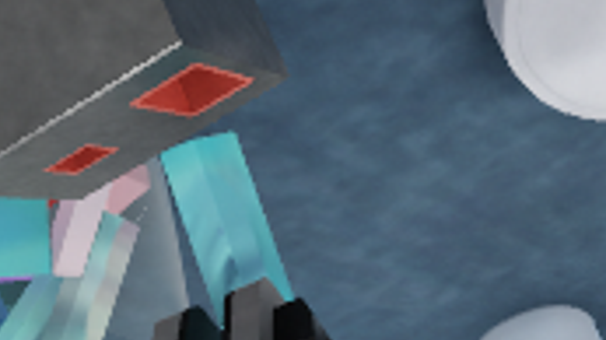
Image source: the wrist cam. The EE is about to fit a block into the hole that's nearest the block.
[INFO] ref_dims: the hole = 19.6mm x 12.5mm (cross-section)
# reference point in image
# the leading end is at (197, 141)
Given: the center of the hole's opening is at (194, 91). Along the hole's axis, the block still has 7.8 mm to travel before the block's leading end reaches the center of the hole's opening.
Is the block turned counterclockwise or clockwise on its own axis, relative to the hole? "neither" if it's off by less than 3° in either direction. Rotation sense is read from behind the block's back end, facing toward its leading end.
counterclockwise
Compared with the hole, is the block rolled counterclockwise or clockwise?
counterclockwise
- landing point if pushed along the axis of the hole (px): (180, 102)
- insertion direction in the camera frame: [-0.40, -0.88, 0.24]
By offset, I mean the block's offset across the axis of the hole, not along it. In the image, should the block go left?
No
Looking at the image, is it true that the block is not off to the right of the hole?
Yes
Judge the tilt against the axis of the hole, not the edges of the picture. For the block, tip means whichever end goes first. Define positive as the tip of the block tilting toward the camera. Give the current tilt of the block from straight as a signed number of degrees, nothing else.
11
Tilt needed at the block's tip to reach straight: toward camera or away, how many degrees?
Away, 11°
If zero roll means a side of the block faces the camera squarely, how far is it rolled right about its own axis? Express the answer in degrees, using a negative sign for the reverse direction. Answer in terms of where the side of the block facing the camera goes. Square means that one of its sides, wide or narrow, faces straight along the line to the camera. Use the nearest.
-33
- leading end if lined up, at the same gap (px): (211, 130)
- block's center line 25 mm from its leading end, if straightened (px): (253, 271)
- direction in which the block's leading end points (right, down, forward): [-0.34, -0.94, 0.05]
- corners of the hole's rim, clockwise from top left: (136, 103), (195, 66), (247, 81), (193, 113)
